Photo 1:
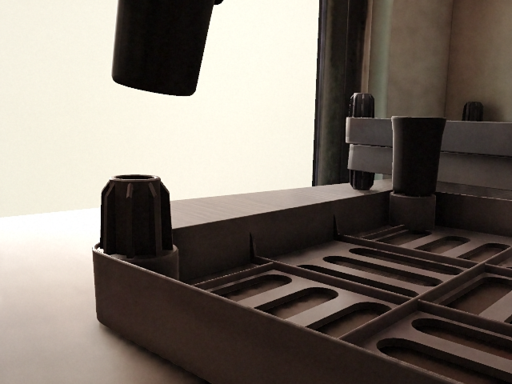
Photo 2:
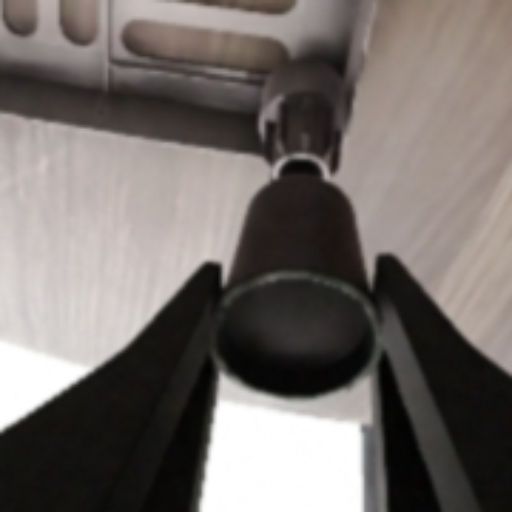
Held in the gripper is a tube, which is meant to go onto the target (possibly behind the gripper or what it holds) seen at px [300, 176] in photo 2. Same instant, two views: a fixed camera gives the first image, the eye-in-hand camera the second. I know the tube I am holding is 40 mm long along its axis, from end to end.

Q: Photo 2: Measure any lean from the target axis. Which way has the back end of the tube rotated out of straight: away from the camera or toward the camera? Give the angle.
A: Toward the camera, 13°
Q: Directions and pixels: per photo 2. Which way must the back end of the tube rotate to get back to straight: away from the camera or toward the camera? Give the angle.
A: Away from the camera, 13°
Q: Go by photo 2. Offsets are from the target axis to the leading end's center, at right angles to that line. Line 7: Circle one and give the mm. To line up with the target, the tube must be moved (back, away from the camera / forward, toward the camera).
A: Back, away from the camera, 8 mm
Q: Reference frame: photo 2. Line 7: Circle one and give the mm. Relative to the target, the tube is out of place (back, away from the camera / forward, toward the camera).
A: Forward, toward the camera, 8 mm
